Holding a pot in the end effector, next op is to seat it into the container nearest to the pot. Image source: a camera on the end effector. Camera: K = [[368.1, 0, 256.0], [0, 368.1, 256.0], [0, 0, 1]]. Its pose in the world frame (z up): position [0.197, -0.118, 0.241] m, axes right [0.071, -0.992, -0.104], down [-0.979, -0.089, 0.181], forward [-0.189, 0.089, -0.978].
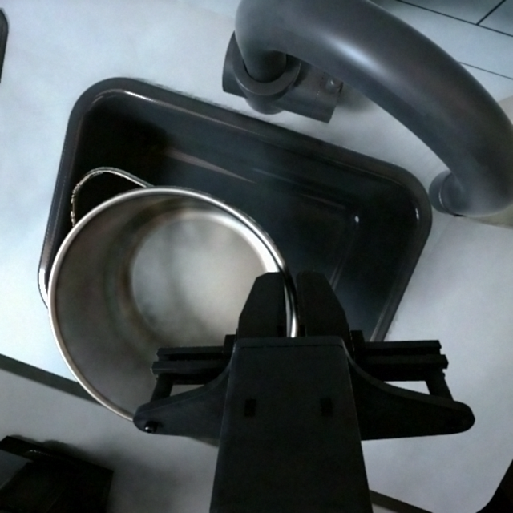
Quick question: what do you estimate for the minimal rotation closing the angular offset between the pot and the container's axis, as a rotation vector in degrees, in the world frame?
[0, 1, 0]
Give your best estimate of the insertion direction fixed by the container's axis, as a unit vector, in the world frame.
[0.00, 0.00, -1.00]
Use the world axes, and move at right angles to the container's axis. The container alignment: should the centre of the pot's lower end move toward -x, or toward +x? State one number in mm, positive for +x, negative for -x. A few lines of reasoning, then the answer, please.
Move to the right ≈ 8.1 mm, along [0.07, -1.00, 0.00]
Move toward the bottom of the picture ≈ -13.7 mm, along [-1.00, -0.07, 0.00]
x: 8.1 × 0.07 + -13.7 × -1.0 = 14.3 mm
Final answer: 14.3
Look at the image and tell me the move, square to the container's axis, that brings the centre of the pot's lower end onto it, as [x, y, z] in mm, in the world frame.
[14.3, -7.2, 0.0]
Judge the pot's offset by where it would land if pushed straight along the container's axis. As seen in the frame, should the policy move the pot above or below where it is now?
Above
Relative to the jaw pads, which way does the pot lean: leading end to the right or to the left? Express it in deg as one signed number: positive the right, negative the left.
0
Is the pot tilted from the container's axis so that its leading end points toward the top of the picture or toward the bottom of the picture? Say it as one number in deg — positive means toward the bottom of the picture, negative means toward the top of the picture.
-1
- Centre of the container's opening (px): (220, 256)
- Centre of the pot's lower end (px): (198, 287)
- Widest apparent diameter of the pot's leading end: 158 px
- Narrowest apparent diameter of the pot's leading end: 148 px
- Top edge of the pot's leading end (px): (195, 207)
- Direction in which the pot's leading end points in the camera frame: [0.11, -0.19, 0.97]
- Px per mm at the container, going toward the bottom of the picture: 1.5
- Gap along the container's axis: 26.5 mm
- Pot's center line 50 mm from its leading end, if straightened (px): (170, 315)
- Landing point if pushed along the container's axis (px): (208, 276)
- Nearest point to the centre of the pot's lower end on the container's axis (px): (211, 264)
